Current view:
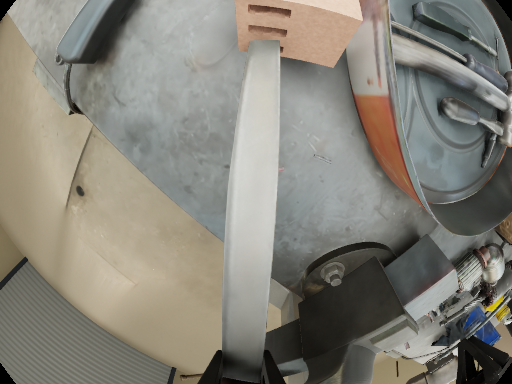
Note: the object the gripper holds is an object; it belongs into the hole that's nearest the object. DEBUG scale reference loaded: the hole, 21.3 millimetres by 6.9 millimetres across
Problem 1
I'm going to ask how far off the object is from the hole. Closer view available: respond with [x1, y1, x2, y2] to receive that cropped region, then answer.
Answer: [200, 0, 340, 140]
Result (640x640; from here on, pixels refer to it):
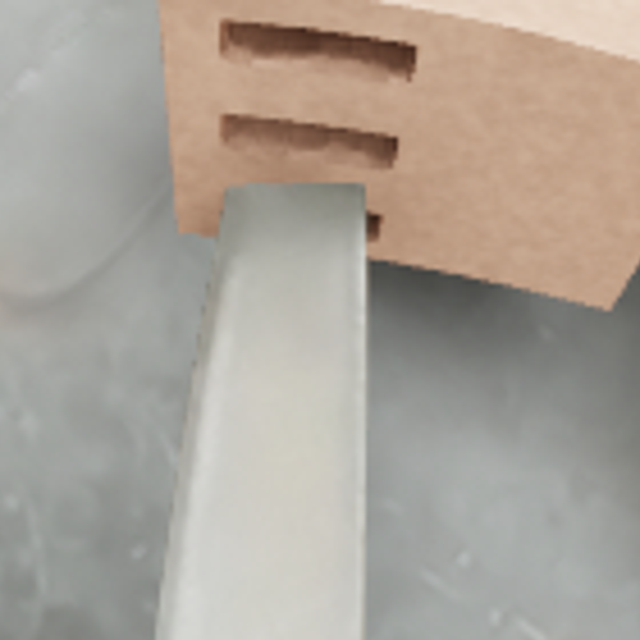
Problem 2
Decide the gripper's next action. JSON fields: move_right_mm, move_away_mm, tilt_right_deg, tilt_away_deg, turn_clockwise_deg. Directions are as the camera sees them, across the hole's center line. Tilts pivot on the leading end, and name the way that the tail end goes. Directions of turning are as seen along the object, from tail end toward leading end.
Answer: {"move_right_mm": 0.2, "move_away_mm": -2.8, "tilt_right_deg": -4, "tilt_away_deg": -1, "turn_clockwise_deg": 9}
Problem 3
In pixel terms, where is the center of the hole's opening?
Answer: x=308, y=142
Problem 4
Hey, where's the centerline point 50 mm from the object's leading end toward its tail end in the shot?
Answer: x=265, y=565
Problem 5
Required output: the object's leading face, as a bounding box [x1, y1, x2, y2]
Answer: [225, 182, 367, 204]
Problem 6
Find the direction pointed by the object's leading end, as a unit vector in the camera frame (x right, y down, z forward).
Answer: [0.08, -1.00, 0.01]
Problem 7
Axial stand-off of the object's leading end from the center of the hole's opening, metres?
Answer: 0.0068 m
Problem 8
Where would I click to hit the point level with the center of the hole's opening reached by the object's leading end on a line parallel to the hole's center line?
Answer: x=303, y=156
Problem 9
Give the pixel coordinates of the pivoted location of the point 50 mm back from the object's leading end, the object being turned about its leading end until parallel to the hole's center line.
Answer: x=229, y=558
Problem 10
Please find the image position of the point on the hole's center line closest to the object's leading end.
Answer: x=301, y=178
